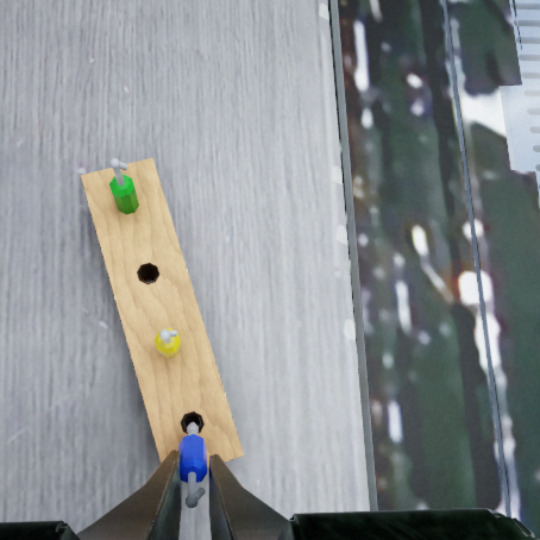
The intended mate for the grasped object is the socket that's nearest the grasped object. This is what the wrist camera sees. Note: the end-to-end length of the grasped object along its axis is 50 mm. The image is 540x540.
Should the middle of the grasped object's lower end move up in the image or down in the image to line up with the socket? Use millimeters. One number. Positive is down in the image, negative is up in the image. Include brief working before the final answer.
Leading end at (192, 423), socket at (192, 423)
Gap along the axis ≈ 1.0 mm
Pushed straight in, it lands at (192, 423)
Its miss has a component of 0.1 px up in the image
Scale that way ≈ 2.58 px/mm
Offset = 0.1 / 2.58 = 0.0 mm
=> 0.0
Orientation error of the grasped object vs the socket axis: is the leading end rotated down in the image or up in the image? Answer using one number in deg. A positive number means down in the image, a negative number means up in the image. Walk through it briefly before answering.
Leading end at (192, 423)
30 mm back along its center line: (192, 466)
If it were straight, that would be at (193, 427)
The difference has a component of 39.7 px down in the image
At about 3.16 px/mm, that's 39.7 / 3.16 = 12.6 mm
Its rear end leans asin(12.6 / 30) = 25° that way, so its leading end points up in the image
=> -25
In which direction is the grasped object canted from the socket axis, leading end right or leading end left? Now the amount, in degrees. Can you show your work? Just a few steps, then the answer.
Leading end at (192, 423)
30 mm back along its center line: (192, 466)
If it were straight, that would be at (193, 427)
The difference has a component of 0.6 px left
At about 3.08 px/mm, that's 0.6 / 3.08 = 0.2 mm
Its rear end leans asin(0.2 / 30) = 0° that way
=> 0 deg
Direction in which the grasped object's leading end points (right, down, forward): [-0.05, -0.27, 0.96]
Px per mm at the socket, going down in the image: 2.6
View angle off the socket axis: 2 deg
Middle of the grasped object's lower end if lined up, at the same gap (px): (192, 423)
